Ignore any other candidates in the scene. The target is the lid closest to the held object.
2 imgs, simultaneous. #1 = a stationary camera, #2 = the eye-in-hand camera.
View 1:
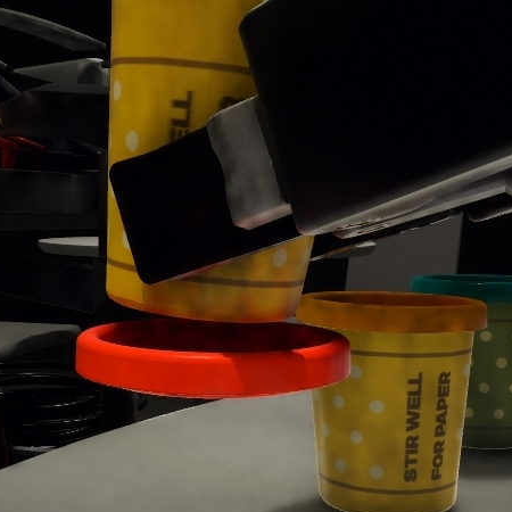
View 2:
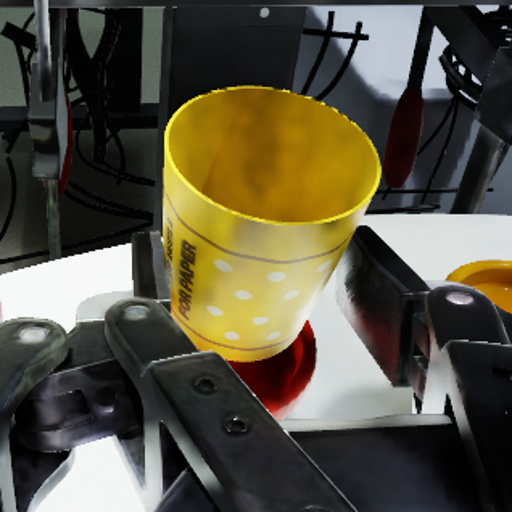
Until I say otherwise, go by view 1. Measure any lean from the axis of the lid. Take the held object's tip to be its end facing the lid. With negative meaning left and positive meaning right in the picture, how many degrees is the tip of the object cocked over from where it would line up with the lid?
-6°
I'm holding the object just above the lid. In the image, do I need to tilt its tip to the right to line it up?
Yes
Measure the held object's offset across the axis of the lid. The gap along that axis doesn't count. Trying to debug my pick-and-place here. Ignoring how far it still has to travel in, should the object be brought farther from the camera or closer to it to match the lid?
Closer
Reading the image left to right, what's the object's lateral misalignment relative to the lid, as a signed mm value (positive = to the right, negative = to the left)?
-2.7 mm
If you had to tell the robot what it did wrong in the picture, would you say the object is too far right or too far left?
I'd say it's too far left.
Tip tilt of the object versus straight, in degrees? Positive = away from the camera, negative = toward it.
+2°
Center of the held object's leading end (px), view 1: (201, 307)
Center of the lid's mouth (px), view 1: (215, 334)
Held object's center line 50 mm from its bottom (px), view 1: (232, 47)
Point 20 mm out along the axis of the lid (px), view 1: (216, 228)
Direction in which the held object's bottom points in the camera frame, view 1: [-0.13, 0.99, 0.10]
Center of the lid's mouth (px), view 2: (220, 332)
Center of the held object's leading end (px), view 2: (232, 304)
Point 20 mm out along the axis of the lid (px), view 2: (228, 278)
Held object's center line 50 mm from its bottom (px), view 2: (267, 165)
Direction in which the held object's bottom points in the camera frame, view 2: [-0.06, 0.75, 0.66]
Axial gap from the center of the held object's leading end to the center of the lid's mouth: 4.5 mm
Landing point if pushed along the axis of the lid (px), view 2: (230, 315)
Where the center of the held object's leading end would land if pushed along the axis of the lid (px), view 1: (201, 330)
